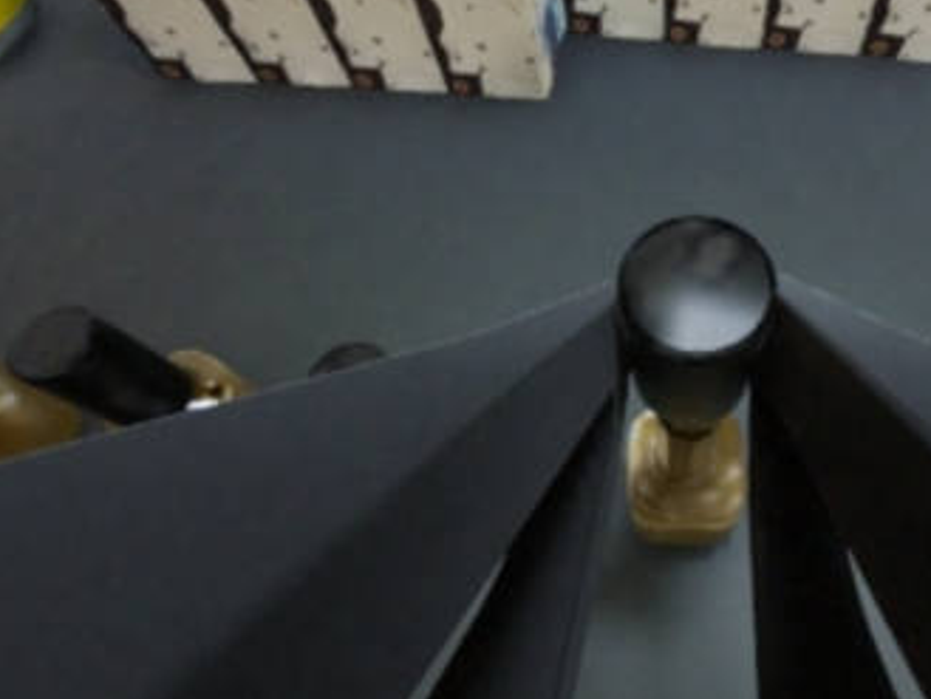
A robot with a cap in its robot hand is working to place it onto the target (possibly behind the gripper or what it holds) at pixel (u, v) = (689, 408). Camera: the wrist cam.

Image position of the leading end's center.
(690, 370)
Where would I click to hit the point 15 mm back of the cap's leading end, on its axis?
(693, 333)
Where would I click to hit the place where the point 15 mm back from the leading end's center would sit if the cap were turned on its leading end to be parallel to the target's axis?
(694, 319)
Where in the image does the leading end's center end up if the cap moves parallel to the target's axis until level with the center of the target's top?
(686, 427)
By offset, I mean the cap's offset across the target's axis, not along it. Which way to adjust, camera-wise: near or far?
Far.
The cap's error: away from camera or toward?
Toward the camera.
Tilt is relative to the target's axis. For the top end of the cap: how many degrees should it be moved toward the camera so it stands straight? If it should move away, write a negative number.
-7.1°
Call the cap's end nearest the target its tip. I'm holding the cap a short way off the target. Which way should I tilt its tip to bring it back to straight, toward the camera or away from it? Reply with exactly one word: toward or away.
toward
